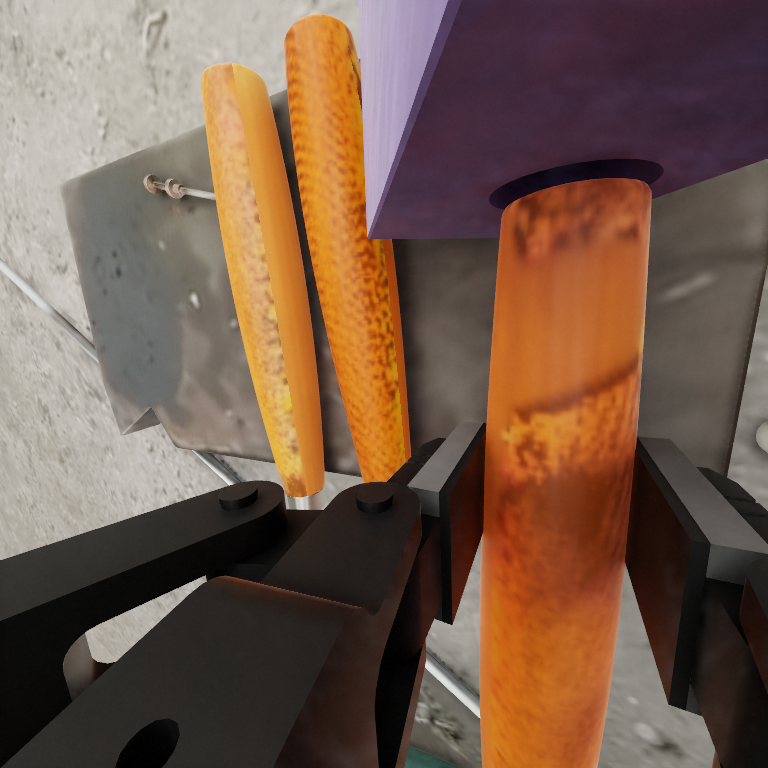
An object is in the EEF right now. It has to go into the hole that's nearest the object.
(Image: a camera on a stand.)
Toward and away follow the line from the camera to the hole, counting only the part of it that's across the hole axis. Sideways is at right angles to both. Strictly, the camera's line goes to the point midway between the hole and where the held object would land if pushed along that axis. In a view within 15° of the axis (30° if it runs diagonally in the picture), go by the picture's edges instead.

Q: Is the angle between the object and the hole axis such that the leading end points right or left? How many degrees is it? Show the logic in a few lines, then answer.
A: Leading end at [570, 198]
50 mm back along its center line: [552, 464]
If it were straight, that would be at [547, 463]
The difference has a component of 4.9 px right
At about 5.46 px/mm, that's 4.9 / 5.46 = 0.9 mm
Its rear end leans asin(0.9 / 50) = 1° that way, so its leading end points left
Answer: 1 degree left

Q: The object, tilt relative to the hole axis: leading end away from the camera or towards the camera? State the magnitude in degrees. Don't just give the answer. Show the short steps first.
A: If it were straight, the object would be seen about 77° from end-on
It's seen about 76° from end-on
Its rear end leans 77 - 76 = 1° towards the camera, so its leading end points away from the camera
Answer: 1 degree away

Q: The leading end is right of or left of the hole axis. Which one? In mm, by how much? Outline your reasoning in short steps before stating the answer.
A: Leading end at [570, 198], hole at [567, 190]
Gap along the axis ≈ 2.4 mm
Pushed straight in, it lands at [571, 183]
Its miss has a component of 4.2 px right
Scale that way ≈ 6.48 px/mm
Offset = 4.2 / 6.48 = 0.6 mm
Answer: 0.6 mm right

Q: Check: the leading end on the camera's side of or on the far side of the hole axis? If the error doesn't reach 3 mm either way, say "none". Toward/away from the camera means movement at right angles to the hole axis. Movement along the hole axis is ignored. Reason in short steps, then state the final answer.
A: Leading end at [570, 198], hole at [567, 190]
Gap along the axis ≈ 2.4 mm
Pushed straight in, it lands at [571, 183]
Its miss has a component of 6.6 px towards the camera
Scale that way ≈ 1.65 px/mm
Offset = 6.6 / 1.65 = 4.0 mm
Answer: Camera's side
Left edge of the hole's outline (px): [489, 203]
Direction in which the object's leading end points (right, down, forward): [-0.04, -0.98, -0.21]
